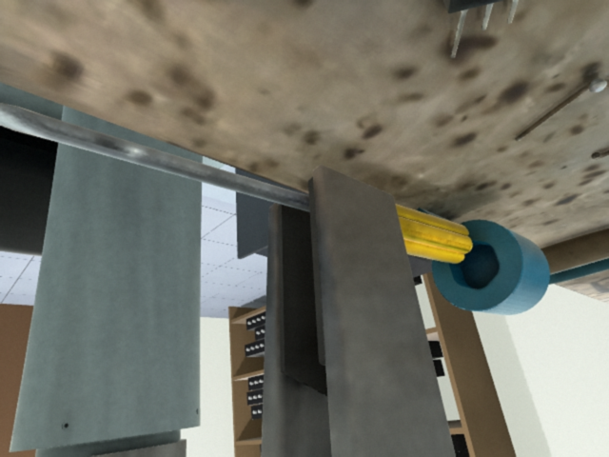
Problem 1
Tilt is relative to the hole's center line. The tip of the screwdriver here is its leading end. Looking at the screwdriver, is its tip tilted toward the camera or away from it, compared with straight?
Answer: toward

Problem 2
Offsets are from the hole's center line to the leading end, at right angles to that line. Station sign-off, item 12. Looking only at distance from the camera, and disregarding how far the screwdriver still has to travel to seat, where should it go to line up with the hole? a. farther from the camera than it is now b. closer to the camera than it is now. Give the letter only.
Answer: b

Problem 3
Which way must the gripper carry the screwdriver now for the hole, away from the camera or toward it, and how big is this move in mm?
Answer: Toward the camera, 9 mm.

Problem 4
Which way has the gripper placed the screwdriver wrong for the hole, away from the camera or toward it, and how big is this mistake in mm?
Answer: Away from the camera, 9 mm.

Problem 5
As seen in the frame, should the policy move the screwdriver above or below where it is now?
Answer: Below

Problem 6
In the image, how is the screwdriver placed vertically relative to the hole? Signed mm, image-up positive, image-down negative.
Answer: +5 mm

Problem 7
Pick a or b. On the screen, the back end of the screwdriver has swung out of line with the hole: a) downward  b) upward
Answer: a
